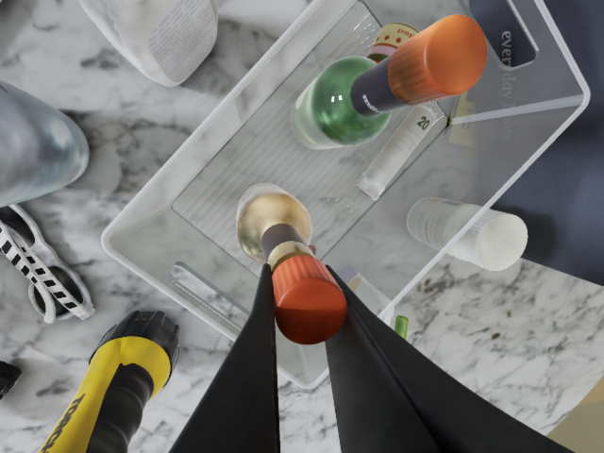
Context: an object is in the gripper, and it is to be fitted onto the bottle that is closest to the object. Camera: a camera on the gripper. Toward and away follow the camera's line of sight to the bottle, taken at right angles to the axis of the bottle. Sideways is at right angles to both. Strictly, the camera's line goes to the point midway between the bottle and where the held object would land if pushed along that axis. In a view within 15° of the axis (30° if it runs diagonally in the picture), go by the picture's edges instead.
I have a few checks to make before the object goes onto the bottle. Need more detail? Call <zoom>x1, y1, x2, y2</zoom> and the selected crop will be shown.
<zoom>240, 240, 340, 340</zoom>
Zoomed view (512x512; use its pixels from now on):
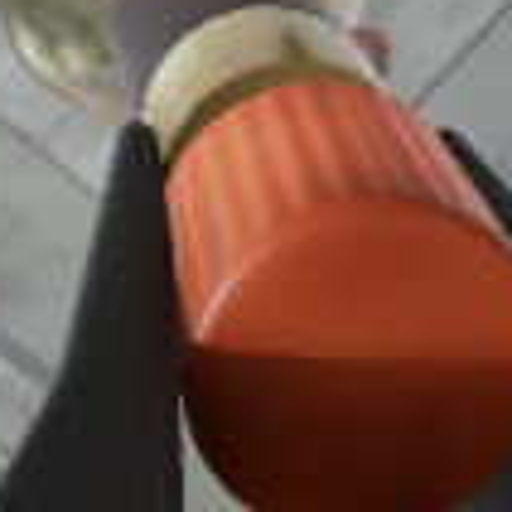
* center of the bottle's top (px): (292,186)
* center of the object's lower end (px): (312,230)
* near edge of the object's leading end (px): (250,94)
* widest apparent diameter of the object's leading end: 316 px
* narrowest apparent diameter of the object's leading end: 285 px
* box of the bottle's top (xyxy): [161, 59, 419, 308]
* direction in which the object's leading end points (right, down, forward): [-0.18, -0.22, 0.96]
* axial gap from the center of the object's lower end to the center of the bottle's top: 3.7 mm
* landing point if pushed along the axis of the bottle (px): (303,210)
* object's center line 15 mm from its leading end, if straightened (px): (355,324)
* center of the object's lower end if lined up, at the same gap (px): (300,205)

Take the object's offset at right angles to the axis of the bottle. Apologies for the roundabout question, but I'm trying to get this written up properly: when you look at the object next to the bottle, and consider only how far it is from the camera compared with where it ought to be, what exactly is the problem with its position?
It's too far from the camera

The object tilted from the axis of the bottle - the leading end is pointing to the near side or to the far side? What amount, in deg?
0°

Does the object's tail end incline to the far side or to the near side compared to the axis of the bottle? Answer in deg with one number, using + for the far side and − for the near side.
0
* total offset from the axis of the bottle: 2.2 mm
